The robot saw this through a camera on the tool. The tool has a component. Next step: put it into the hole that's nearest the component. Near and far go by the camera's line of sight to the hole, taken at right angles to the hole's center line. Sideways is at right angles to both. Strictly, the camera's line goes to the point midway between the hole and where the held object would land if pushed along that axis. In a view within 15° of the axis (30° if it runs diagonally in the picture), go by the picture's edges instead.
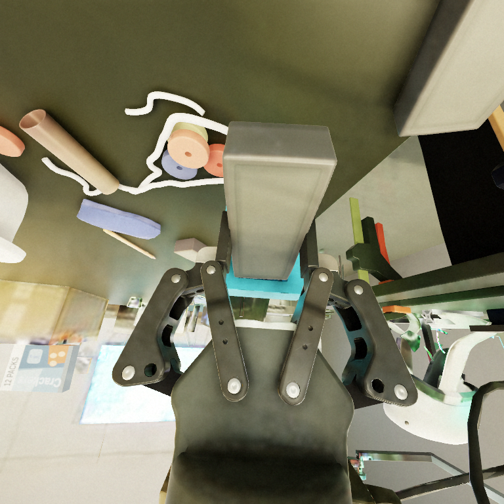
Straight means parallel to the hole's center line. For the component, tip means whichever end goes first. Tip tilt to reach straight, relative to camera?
8° away from the camera.
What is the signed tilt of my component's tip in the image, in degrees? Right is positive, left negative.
8°
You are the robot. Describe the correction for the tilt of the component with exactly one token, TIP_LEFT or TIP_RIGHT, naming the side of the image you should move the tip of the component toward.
TIP_LEFT
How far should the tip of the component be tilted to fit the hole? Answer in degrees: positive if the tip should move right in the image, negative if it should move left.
-8°
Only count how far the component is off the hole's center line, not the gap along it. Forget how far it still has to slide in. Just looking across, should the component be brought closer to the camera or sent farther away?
farther away
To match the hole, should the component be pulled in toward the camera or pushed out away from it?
Pushed out
